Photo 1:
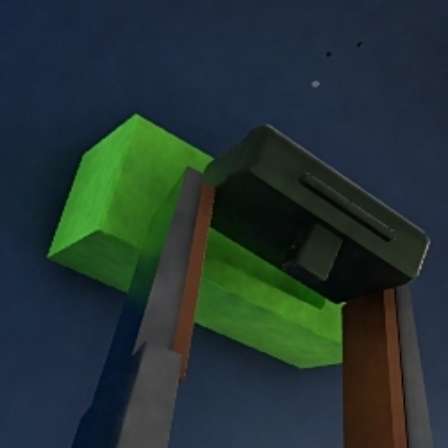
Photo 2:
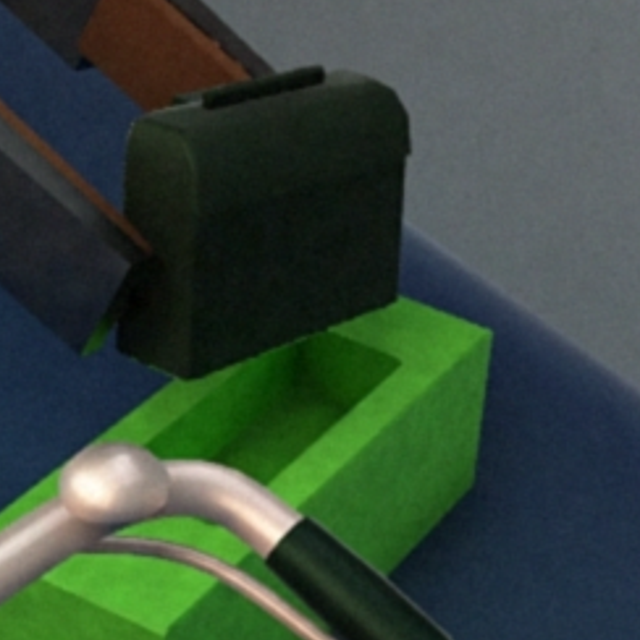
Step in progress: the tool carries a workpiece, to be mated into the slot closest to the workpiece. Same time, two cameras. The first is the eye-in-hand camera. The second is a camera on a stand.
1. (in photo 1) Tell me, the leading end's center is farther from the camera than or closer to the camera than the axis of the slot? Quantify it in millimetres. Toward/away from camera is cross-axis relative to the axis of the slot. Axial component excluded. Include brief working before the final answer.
Photo 1: leading end at (274, 235), slot at (258, 242)
Photo 2: leading end at (263, 327), slot at (262, 416)
Let g be the gap along the axis, d the offset away from photo 1's camera, and s the offset downward in photo 1
s ≈ -0.2 mm
In photo 1 it looks 3.9 mm out along the axis: 0.62 g + 0.78 d = 3.9
In photo 2 it looks 11.9 mm out along the axis: 0.81 g - 0.58 d - 0.1 s = 11.9
Solving: g = 11.6 mm, d = -4.2 mm
Final answer: 4.2 mm closer
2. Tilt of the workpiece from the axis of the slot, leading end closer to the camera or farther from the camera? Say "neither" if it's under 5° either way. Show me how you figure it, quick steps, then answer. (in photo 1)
If it were straight, the workpiece would be seen about 40° from end-on
It's seen about 30° from end-on
Its rear end leans 40 - 30 = 10° closer to the camera, so its leading end points farther from the camera
Final answer: farther
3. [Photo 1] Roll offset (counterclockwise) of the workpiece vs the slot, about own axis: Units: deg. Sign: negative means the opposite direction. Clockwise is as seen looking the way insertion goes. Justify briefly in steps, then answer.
Across its leading end, its midline runs from (195, 185) to (347, 282)
Matched to the slot, that would run from (189, 198) to (351, 269)
So it's rolled about 9° clockwise
Final answer: -9
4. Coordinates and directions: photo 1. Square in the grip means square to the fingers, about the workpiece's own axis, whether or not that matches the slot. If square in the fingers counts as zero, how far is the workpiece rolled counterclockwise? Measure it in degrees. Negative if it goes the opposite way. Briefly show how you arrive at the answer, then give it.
Across its leading end, its midline runs from (195, 185) to (347, 282)
Square in the fingers, that would run from (191, 195) to (350, 273)
So it's rolled about 7° clockwise
Final answer: -7
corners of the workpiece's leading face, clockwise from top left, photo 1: (208, 161), (357, 258), (337, 306), (182, 211)
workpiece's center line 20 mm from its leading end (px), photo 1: (318, 214)
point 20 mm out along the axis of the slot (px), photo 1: (311, 222)
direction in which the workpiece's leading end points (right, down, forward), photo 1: [-0.45, 0.17, 0.87]
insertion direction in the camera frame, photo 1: [-0.60, 0.19, 0.77]
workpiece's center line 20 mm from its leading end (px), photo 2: (273, 186)
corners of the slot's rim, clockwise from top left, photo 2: (102, 478), (301, 319), (406, 361), (217, 529)
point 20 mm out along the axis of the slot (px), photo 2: (269, 292)
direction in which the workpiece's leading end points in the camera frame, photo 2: [-0.12, 0.91, 0.40]
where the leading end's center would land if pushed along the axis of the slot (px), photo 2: (259, 397)
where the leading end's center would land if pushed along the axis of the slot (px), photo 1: (245, 247)
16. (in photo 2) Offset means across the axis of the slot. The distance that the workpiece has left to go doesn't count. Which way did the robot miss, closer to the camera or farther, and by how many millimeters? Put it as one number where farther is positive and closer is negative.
+4.3 mm
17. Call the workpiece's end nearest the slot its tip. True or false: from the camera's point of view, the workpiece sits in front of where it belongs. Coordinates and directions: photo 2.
False
